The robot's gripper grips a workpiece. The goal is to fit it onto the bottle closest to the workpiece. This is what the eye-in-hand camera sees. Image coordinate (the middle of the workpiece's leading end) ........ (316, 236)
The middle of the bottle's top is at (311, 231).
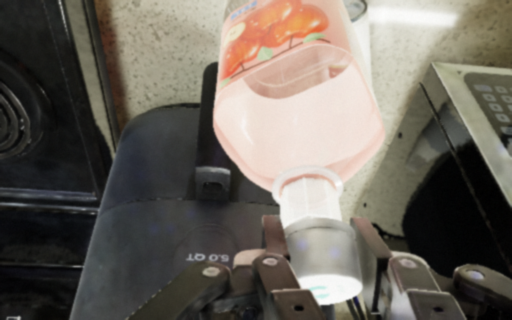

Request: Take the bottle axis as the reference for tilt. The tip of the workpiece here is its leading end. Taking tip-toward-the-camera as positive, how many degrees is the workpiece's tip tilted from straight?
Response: 4 degrees

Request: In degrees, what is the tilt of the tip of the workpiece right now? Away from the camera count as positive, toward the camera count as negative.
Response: -4°

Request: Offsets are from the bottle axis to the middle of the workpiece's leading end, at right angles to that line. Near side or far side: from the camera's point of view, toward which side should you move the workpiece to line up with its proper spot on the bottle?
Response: Far side

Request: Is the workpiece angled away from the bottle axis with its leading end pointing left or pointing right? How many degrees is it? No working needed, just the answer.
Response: 0 degrees
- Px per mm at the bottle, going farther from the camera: 1.3
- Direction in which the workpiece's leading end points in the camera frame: [-0.01, -0.77, 0.64]
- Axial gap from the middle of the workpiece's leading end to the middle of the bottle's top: 4.3 mm
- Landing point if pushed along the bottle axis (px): (315, 228)
